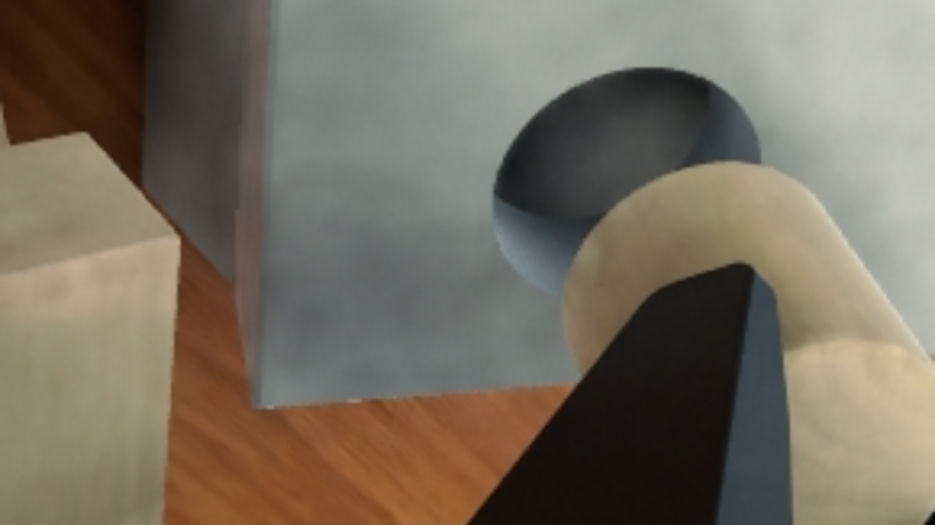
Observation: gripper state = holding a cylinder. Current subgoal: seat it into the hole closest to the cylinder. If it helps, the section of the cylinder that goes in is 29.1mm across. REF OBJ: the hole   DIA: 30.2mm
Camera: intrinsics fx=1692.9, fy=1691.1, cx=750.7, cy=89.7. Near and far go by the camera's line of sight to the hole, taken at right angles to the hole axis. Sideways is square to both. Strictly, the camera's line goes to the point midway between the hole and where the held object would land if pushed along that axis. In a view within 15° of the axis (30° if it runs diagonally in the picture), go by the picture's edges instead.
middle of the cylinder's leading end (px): (700, 284)
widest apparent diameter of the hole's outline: 280 px
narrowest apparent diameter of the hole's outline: 224 px
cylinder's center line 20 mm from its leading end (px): (771, 407)
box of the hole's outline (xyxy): [493, 67, 761, 304]
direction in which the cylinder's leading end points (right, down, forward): [-0.34, -0.47, 0.81]
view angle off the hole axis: 36 degrees
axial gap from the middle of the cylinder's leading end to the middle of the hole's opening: 18 mm
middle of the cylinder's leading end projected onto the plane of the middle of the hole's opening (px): (650, 192)
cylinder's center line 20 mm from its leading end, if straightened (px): (769, 408)
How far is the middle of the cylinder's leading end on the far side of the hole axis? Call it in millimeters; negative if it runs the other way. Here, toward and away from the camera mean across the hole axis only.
2
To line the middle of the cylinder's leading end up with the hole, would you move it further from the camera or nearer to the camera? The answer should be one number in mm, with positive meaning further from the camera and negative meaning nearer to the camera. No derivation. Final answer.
-2
